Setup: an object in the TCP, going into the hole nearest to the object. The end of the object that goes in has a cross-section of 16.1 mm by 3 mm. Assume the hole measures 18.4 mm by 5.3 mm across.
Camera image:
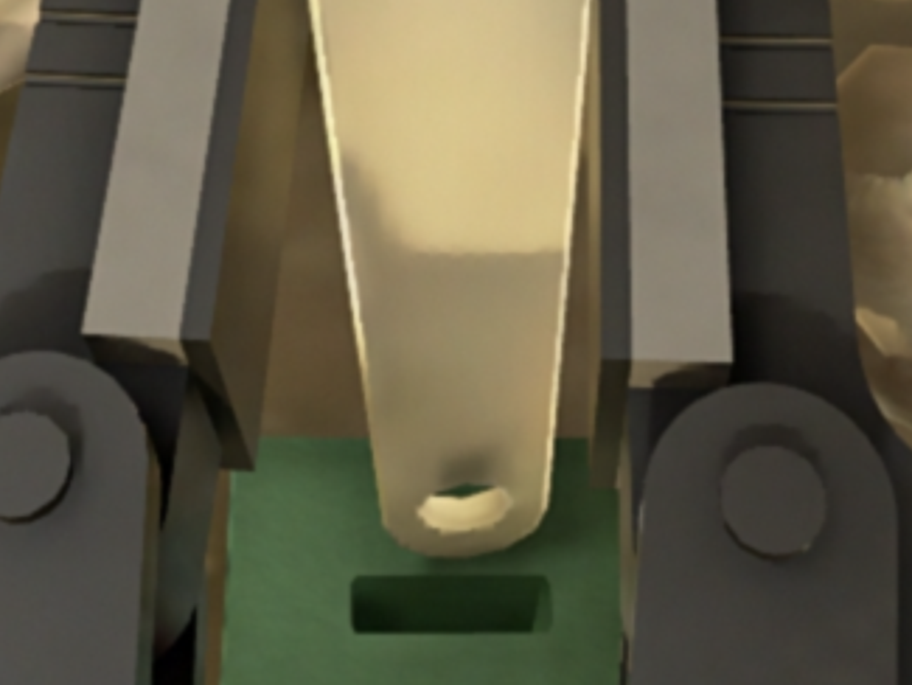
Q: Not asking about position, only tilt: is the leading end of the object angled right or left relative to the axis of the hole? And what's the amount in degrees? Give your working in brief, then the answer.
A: Leading end at (465, 544)
50 mm back along its center line: (457, 232)
If it were straight, that would be at (508, 239)
The difference has a component of 51.5 px left
At about 13.2 px/mm, that's 51.5 / 13.2 = 3.9 mm
Its rear end leans asin(3.9 / 50) = 4° that way, so its leading end points right
So: right, 4°
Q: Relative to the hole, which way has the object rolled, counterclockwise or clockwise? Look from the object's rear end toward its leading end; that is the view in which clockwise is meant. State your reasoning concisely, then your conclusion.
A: Across its leading end, its midline runs from (419, 549) to (510, 538)
Matched to the hole, that would run from (419, 545) to (510, 542)
So it's rolled about 4° counterclockwise
So: counterclockwise
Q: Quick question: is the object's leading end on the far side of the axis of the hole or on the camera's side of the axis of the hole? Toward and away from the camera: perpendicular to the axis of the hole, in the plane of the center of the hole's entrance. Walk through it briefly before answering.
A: Leading end at (465, 544), hole at (451, 603)
Gap along the axis ≈ 1.3 mm
Pushed straight in, it lands at (464, 550)
Its miss has a component of 55.0 px away from the camera
Scale that way ≈ 10.72 px/mm
Offset = 55.0 / 10.72 = 5.1 mm
So: far side
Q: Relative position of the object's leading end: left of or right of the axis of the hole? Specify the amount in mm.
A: right, 0.5 mm
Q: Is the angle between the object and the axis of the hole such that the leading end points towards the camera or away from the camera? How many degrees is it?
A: 0°
